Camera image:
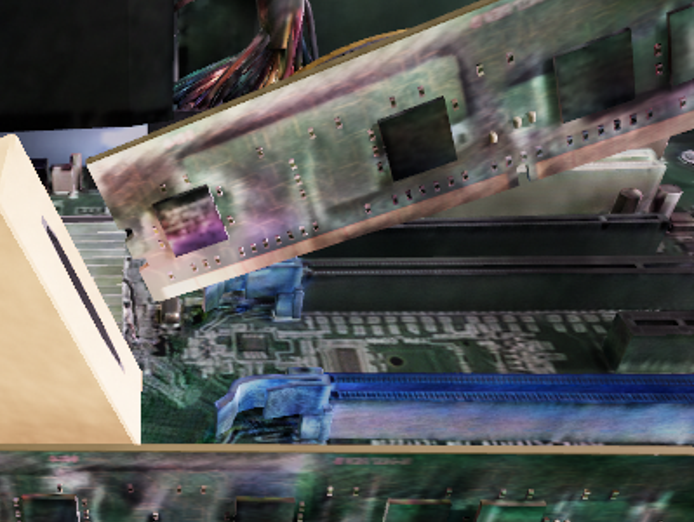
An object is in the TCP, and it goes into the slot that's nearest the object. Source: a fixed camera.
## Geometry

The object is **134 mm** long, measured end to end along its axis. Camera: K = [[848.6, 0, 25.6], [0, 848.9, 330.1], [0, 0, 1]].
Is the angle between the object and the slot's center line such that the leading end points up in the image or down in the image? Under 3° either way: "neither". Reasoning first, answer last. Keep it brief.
Leading end at [122, 235]
50 mm back along its center line: [430, 123]
If it were straight, that would be at [433, 130]
The difference has a component of 7.7 px up in the image
At about 6.67 px/mm, that's 7.7 / 6.67 = 1.2 mm
Its rear end leans asin(1.2 / 50) = 1° that way, so its leading end points down in the image
Answer: neither
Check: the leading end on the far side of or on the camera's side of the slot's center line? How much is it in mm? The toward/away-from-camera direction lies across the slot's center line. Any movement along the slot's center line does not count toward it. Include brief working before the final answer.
Leading end at [122, 235], slot at [85, 299]
Gap along the axis ≈ 8.5 mm
Pushed straight in, it lands at [76, 250]
Its miss has a component of 6.3 px away from the camera
Scale that way ≈ 1.62 px/mm
Offset = 6.3 / 1.62 = 3.9 mm
Answer: 3.9 mm to the far side
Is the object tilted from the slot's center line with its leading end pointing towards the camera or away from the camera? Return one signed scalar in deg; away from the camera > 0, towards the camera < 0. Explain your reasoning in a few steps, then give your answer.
If it were straight, the object would be seen about 77° from end-on
It's seen about 78° from end-on
Its rear end leans 78 - 77 = 1° away from the camera, so its leading end points towards the camera
Answer: -1
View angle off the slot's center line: 74°
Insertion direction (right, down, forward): [-0.89, 0.27, 0.36]
